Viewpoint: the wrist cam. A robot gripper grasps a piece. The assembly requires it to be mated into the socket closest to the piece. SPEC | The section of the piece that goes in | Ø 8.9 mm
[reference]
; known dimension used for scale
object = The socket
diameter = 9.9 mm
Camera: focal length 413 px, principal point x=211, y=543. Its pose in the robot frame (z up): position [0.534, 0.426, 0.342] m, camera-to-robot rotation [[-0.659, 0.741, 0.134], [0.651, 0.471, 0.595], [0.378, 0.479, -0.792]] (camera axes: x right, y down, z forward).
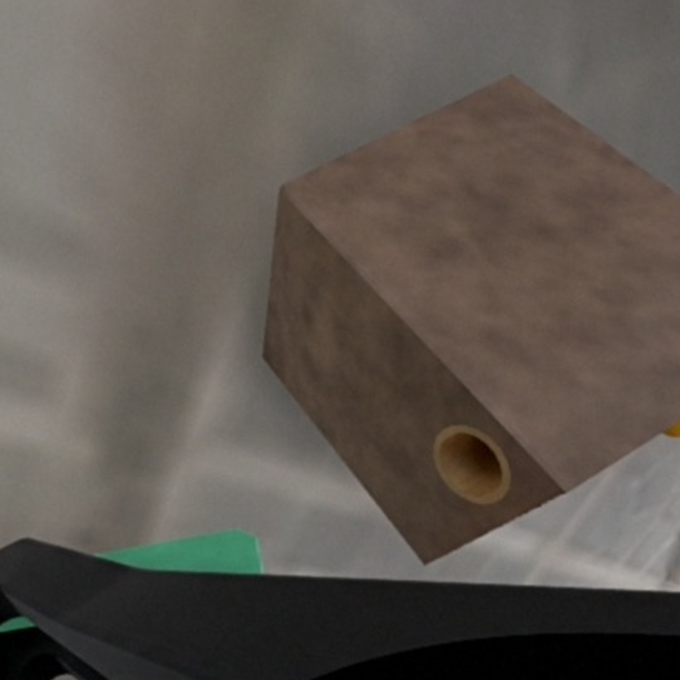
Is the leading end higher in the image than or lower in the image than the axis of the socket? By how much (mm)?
4.3 mm higher
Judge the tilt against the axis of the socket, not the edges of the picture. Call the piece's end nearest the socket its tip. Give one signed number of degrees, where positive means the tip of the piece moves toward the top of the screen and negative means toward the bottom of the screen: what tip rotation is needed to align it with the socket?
21
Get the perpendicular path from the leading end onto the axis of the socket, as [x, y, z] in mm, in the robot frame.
[0.1, 0.3, 5.9]
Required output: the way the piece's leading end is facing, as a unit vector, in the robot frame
[-0.80, 0.42, 0.43]
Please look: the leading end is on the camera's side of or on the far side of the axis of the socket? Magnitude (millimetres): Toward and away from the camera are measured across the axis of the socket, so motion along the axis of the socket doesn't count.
4.0 mm to the far side
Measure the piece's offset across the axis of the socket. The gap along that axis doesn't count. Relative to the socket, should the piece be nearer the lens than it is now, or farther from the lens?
Nearer
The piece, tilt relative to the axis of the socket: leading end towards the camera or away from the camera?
towards
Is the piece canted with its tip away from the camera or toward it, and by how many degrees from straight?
Tip toward the camera, 16°
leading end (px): x=259, y=555
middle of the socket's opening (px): x=468, y=465
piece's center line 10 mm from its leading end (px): x=191, y=567
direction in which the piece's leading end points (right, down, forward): [0.96, -0.18, -0.20]
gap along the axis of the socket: 30.8 mm
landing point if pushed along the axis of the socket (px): x=434, y=450
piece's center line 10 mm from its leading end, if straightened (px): x=197, y=591
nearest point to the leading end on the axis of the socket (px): x=281, y=579
